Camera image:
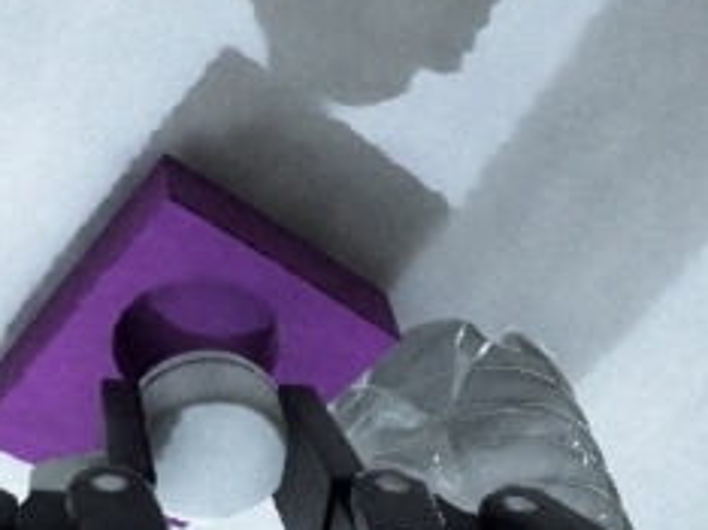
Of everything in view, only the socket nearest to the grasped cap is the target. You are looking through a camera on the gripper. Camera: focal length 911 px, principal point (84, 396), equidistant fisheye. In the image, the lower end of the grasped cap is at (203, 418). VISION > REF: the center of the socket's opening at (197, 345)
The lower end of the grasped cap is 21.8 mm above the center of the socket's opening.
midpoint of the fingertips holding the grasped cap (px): (203, 429)
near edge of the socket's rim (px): (191, 276)
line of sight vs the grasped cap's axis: 35°
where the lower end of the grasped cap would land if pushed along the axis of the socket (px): (196, 343)
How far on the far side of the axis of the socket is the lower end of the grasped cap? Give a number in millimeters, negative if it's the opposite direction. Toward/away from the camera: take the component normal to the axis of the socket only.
-0.5
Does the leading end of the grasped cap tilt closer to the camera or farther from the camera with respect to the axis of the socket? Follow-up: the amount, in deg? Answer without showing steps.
farther, 11°
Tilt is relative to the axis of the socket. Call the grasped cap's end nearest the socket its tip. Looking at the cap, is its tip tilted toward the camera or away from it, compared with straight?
away
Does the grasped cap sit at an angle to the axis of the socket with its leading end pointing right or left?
left
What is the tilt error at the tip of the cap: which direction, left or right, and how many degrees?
Left, 3°
